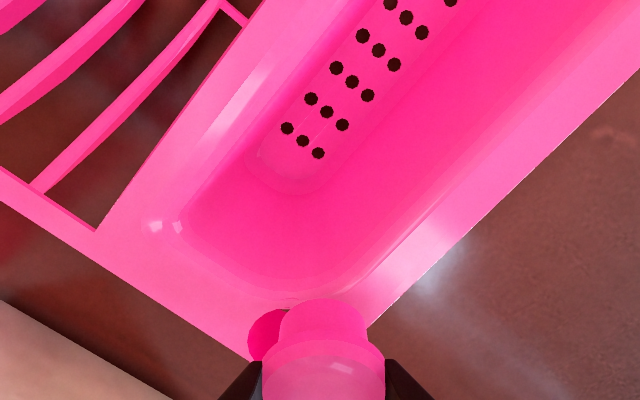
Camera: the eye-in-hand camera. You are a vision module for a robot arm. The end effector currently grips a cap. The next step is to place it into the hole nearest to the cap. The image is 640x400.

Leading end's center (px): (322, 331)
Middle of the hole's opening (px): (291, 343)
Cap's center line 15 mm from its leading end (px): (323, 379)
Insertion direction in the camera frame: [0.00, -0.36, 0.93]
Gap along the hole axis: 6 mm
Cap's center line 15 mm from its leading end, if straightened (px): (323, 372)
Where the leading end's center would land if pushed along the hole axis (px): (322, 316)
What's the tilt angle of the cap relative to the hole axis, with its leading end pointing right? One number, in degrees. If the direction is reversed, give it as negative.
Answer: 0
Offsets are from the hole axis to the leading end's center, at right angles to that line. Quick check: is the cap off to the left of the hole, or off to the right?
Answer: It's off to the right.
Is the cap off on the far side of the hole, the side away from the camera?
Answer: No
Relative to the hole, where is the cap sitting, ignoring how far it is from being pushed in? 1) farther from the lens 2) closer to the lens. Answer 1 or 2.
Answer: 2
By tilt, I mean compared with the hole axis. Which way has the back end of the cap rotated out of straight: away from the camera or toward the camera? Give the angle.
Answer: Away from the camera, 9°
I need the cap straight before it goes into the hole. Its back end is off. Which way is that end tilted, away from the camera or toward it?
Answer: Away from the camera.
